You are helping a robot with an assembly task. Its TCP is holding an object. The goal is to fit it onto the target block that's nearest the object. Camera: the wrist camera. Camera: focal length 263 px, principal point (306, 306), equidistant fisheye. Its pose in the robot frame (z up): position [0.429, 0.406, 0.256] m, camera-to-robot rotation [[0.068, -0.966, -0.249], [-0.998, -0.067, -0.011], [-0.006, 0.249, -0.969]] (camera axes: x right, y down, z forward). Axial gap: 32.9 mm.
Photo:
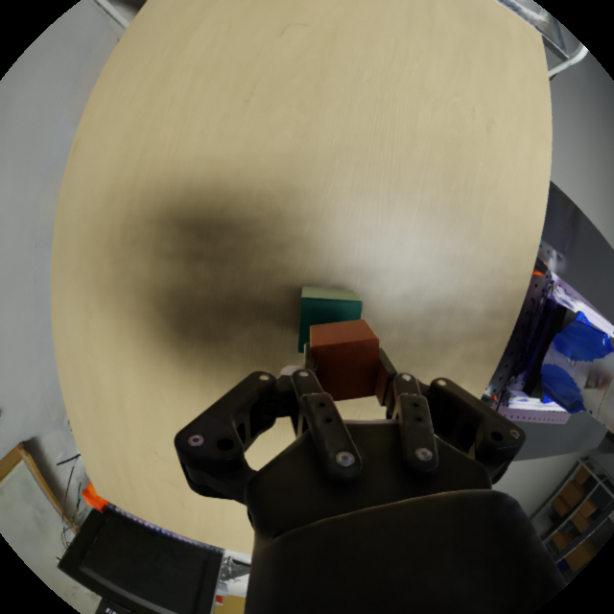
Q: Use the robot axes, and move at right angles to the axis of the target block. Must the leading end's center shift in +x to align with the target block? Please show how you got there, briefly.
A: Move right ≈ -3.7 mm, along [0.33, -0.94, 0.00]
Move away from the camera ≈ -4.6 mm, along [-0.94, -0.33, 0.00]
x: -3.7 × 0.33 + -4.6 × -0.94 = 3.1 mm
Final answer: yes
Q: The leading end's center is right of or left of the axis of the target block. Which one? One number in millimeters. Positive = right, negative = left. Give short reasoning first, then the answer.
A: Leading end at (339, 347), target block at (329, 328)
Gap along the axis ≈ 32.9 mm
Pushed straight on, it lands at (335, 332)
Its miss has a component of 4.4 px right
Scale that way ≈ 1.2 px/mm
Offset = 4.4 / 1.2 = 3.7 mm
Final answer: 3.7
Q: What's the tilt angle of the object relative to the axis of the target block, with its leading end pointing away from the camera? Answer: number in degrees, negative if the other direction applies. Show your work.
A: Leading end at (339, 347)
30 mm back along its center line: (345, 366)
If it were straight, that would be at (344, 366)
The difference has a component of 0.5 px towards the camera
At about 1.42 px/mm, that's 0.5 / 1.42 = 0.4 mm
Its back end leans asin(0.4 / 30) = 1° that way, so its leading end points away from the camera
Final answer: 1
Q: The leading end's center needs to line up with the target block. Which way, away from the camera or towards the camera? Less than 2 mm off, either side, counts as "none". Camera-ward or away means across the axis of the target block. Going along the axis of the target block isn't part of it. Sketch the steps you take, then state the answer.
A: Leading end at (339, 347), target block at (329, 328)
Gap along the axis ≈ 32.9 mm
Pushed straight on, it lands at (335, 332)
Its miss has a component of 5.1 px away from the camera
Scale that way ≈ 1.13 px/mm
Offset = 5.1 / 1.13 = 4.5 mm
Final answer: towards
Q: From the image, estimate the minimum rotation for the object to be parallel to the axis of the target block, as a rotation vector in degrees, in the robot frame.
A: [0, -1, 0]
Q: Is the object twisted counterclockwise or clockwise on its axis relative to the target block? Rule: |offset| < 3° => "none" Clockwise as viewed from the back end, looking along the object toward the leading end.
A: counterclockwise
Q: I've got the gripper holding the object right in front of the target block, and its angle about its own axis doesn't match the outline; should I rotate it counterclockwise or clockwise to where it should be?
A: Rotate it 10° clockwise.
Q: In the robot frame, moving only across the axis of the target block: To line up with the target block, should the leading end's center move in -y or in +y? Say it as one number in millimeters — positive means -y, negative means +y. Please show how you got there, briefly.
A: Move right ≈ -3.7 mm, along [0.33, -0.94, 0.00]
Move away from the camera ≈ -4.6 mm, along [-0.94, -0.33, 0.00]
y: -3.7 × -0.94 + -4.6 × -0.33 = 5.0 mm
Final answer: -5.0
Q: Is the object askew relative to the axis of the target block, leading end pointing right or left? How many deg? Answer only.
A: 0°
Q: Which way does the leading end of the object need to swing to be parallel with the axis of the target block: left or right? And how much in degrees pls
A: 0°
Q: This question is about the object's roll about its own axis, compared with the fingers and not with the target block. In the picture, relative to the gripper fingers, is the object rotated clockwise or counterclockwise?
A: It's rotated counterclockwise.
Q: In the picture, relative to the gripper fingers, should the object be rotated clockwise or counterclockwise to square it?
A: It should be rotated clockwise.
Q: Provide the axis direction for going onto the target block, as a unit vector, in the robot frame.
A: [0.00, 0.00, -1.00]
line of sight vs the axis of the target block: 20°
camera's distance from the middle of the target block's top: 21.8 cm
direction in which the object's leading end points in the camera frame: [0.00, -0.24, 0.97]
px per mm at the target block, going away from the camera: 1.1
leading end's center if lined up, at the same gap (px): (333, 343)
